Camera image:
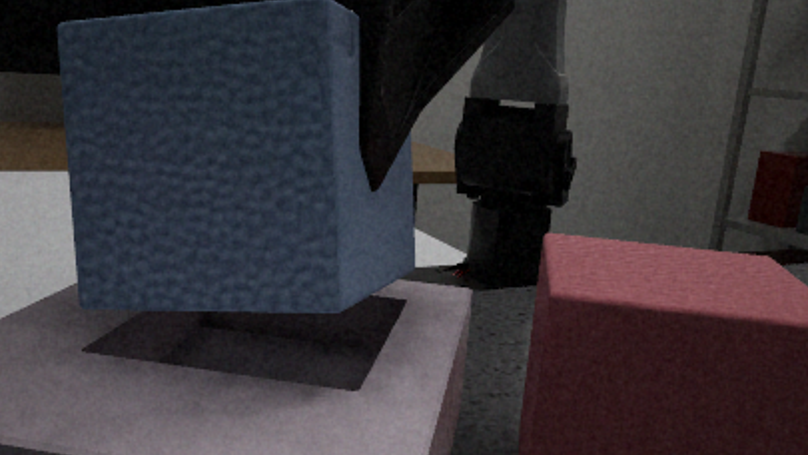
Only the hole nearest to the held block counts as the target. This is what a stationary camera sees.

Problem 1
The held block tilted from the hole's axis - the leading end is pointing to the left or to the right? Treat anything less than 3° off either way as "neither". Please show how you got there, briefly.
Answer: Leading end at (266, 288)
50 mm back along its center line: (254, 60)
If it were straight, that would be at (274, 58)
The difference has a component of 20.6 px to the left
At about 4.8 px/mm, that's 20.6 / 4.8 = 4.3 mm
Its upper end leans asin(4.3 / 50) = 5° that way, so its leading end points to the right
Answer: right

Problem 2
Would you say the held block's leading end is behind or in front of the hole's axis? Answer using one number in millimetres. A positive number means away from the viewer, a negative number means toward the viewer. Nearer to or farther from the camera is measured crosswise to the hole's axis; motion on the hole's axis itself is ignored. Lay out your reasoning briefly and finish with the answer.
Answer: Leading end at (266, 288), hole at (265, 322)
Gap along the axis ≈ 7.9 mm
Pushed straight in, it lands at (265, 322)
Its miss has a component of 0.0 px away from the viewer
Scale that way ≈ 1.54 px/mm
Offset = 0.0 / 1.54 = 0.0 mm
Answer: 0.0

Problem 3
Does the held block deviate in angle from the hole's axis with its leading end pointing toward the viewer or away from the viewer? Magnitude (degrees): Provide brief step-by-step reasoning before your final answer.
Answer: If it were straight, the held block would be seen about 72° from end-on
It's seen about 82° from end-on
Its upper end leans 82 - 72 = 10° away from the viewer, so its leading end points toward the viewer
Answer: 10° toward

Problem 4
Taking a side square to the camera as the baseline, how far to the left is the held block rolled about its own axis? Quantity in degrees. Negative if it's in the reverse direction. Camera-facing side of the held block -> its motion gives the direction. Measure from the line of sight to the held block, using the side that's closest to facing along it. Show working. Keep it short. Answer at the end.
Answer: Across its leading end, its midline runs from (157, 288) to (385, 289)
Square to the camera, that would run from (137, 296) to (388, 281)
So it's rolled about 25° to the left
Answer: 25

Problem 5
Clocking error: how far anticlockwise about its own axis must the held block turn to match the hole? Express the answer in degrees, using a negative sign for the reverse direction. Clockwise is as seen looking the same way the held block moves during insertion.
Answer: 5

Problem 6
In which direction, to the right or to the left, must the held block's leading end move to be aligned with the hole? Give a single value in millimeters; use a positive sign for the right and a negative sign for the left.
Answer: 0.0
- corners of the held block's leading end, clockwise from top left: (76, 310), (217, 271), (417, 271), (341, 314)
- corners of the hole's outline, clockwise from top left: (78, 351), (202, 273), (408, 299), (358, 392)
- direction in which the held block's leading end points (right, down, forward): [0.04, 0.99, 0.10]
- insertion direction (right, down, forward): [-0.07, 0.97, 0.24]
